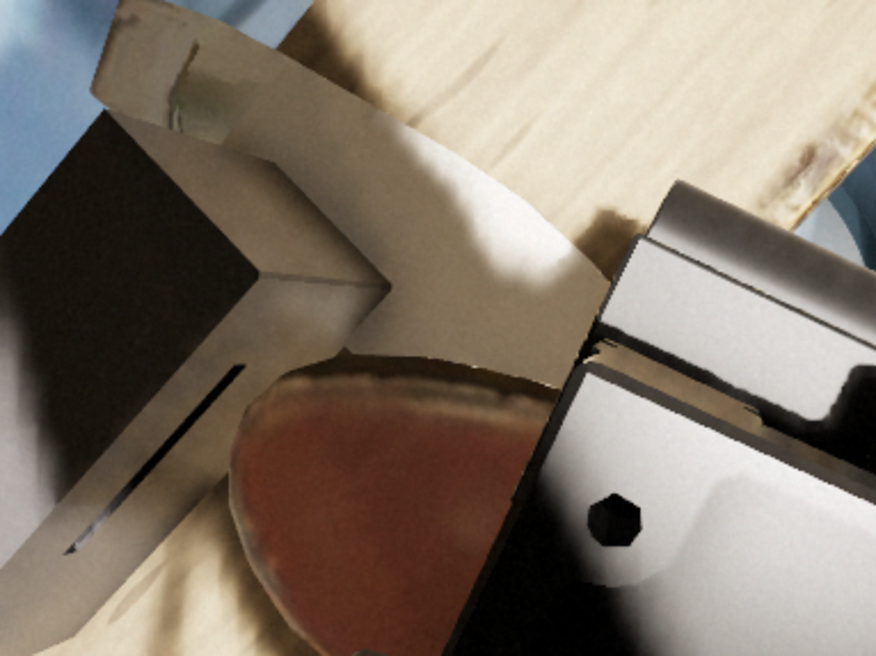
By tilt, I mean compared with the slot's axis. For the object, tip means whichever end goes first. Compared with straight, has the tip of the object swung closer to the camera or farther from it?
farther
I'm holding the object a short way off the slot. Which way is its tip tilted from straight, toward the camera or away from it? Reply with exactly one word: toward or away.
away
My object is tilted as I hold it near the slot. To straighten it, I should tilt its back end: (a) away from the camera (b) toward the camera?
a
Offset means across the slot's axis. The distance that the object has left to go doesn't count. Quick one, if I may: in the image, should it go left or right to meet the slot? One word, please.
left
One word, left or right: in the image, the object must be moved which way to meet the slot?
left
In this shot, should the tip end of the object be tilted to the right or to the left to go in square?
It should be tilted to the right.
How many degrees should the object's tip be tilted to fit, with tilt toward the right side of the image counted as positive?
15°
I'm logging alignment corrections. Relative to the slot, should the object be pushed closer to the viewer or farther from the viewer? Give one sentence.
It should be pushed farther from the viewer.
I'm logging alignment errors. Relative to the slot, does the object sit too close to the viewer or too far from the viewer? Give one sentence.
It sits too close to the viewer.
